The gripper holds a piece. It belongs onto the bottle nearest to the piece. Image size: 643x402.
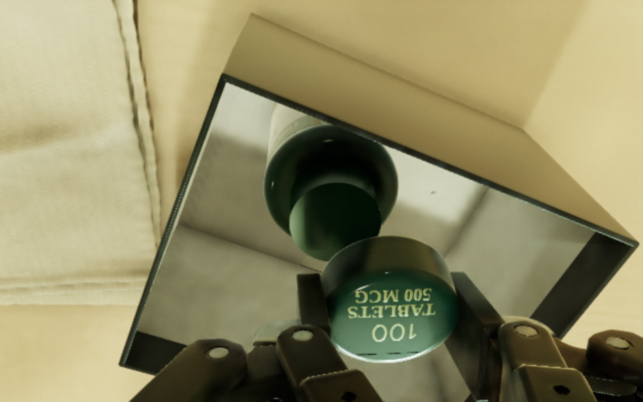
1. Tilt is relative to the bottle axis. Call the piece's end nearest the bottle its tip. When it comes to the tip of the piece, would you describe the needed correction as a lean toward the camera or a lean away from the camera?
Away
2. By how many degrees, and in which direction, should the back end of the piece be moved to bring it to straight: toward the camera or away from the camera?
9.0°, toward the camera
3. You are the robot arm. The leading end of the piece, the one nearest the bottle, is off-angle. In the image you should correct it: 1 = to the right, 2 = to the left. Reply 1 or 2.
2
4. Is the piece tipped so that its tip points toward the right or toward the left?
Its tip points toward the right.
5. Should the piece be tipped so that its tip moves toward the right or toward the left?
Its tip should move toward the left.
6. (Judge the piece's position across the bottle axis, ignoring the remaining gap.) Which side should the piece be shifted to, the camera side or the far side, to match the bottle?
The camera side, 9.6 mm.
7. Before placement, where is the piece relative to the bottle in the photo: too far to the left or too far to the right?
It's too far to the right.
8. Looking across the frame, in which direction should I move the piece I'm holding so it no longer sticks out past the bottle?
To the left.
